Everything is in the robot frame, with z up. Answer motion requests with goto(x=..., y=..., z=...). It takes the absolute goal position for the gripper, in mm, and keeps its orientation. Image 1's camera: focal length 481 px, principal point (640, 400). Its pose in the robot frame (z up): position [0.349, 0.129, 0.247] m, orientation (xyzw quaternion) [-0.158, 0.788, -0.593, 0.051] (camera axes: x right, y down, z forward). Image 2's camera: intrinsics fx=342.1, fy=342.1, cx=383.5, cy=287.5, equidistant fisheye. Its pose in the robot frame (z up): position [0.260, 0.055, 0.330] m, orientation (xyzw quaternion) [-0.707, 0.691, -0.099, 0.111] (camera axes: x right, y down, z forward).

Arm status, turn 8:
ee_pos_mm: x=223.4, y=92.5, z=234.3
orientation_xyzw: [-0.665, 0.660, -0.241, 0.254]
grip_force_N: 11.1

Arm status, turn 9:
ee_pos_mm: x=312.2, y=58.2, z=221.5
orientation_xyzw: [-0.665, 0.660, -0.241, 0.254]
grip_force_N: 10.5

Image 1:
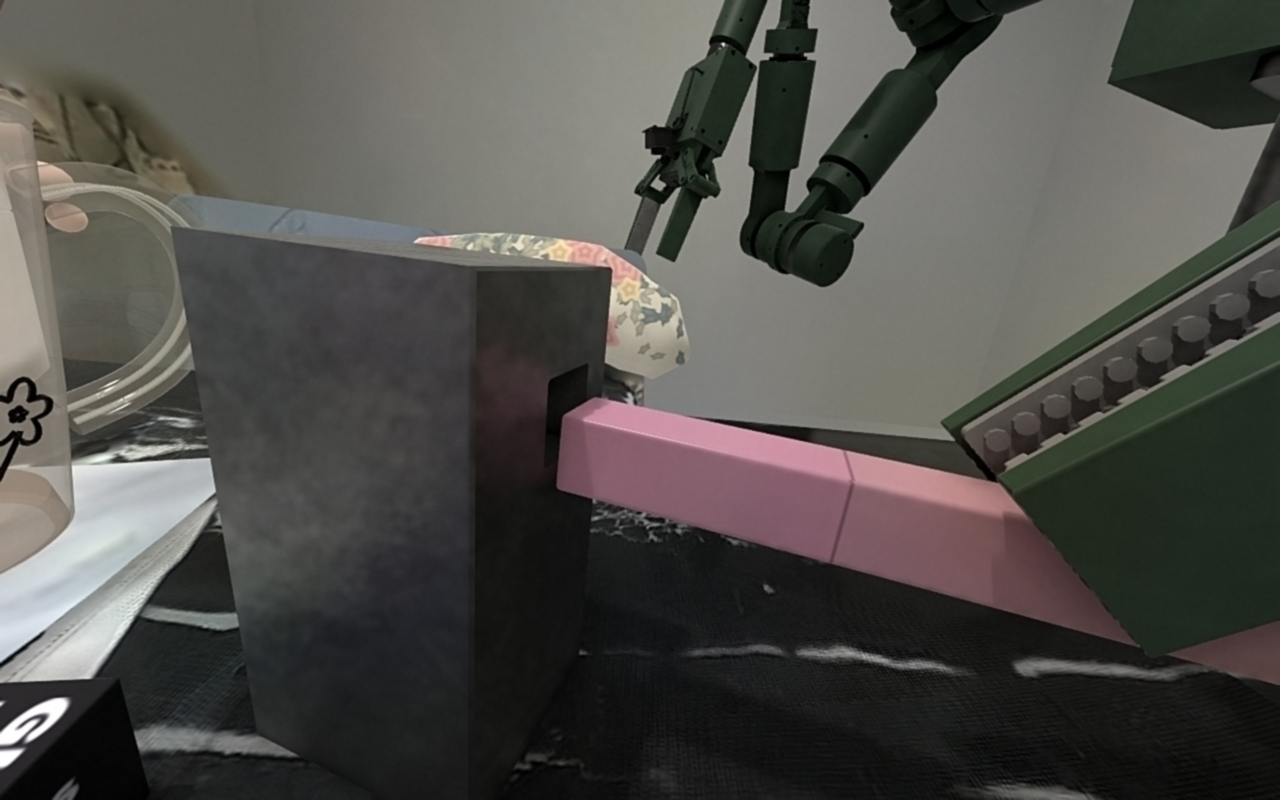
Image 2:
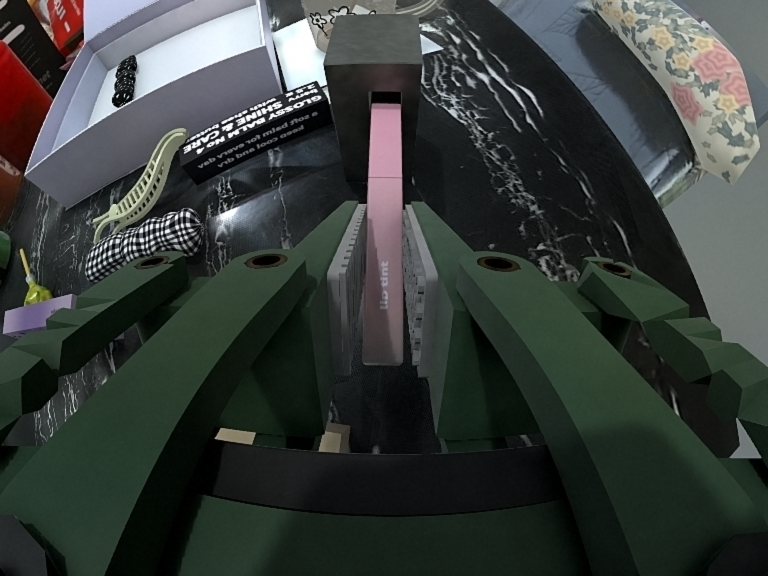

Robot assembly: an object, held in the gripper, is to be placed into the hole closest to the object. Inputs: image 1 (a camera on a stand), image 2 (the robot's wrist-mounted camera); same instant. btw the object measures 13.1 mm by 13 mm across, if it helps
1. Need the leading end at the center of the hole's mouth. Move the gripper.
goto(x=313.8, y=58.5, z=226.2)

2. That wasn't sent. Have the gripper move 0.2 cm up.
goto(x=312.2, y=58.2, z=223.5)
